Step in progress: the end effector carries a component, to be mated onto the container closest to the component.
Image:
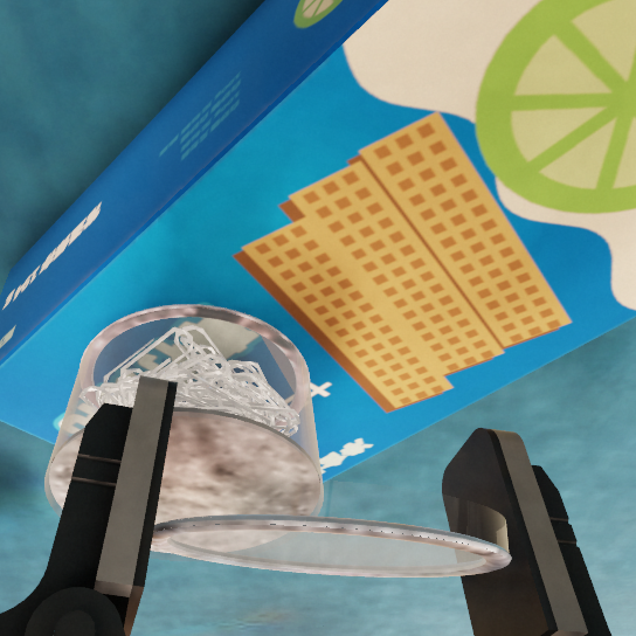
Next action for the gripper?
Tilt the component's rear end 4° to the right and 19° nearer to the camera, pivoting on its leading end. Shift the component 26 mm to the left and 21 mm further from the camera. Then push it straight on.

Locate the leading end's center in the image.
(323, 517)

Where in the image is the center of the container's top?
(186, 492)

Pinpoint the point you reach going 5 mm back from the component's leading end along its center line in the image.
(323, 548)

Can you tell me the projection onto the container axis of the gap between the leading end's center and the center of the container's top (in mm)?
17

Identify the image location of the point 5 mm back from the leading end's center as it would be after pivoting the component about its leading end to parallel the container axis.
(325, 545)

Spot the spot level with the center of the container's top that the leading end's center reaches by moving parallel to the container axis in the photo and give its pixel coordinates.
(317, 435)

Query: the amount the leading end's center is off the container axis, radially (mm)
34
